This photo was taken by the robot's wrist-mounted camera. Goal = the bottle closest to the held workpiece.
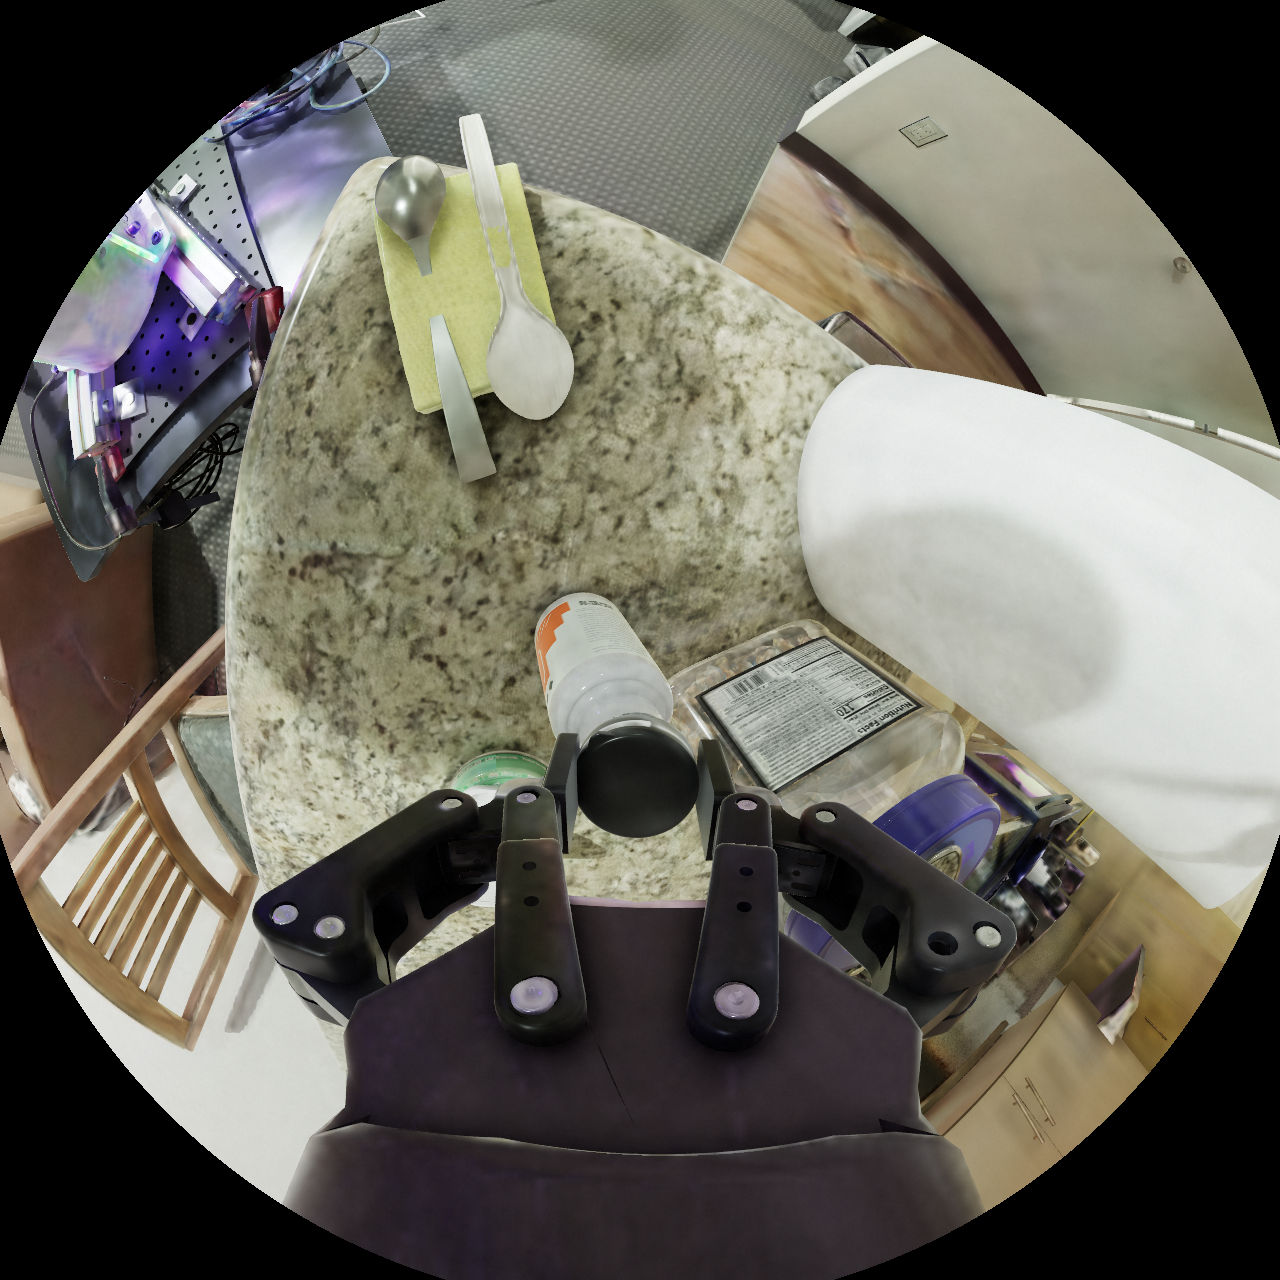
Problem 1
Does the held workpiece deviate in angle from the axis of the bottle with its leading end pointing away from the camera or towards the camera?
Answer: away
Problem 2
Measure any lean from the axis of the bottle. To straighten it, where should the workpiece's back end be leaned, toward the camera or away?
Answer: It should be leaned away from the camera.
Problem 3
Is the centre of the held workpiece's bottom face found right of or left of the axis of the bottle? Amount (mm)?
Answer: 0 mm
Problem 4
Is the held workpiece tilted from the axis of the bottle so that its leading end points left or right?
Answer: right
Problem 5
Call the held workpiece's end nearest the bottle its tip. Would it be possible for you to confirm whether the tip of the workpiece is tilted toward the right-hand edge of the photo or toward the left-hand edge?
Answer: It is tilted toward the right-hand edge.
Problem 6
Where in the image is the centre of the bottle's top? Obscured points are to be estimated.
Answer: (628, 749)
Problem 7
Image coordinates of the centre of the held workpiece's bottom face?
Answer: (636, 768)
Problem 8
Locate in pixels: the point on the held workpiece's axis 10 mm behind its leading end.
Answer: (635, 782)
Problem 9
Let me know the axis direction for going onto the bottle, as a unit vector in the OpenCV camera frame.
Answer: [-0.28, -0.41, 0.87]
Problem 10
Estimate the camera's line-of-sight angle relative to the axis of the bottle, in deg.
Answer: 41°
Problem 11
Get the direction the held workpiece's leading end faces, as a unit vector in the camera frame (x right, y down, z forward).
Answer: [0.02, -0.20, 0.98]
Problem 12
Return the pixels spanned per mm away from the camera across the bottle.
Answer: 2.1
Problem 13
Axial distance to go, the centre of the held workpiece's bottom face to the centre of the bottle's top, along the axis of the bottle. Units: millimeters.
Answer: 10 mm
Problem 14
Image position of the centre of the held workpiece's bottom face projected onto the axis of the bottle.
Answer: (636, 767)
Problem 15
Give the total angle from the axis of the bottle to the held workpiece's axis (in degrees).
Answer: 22°
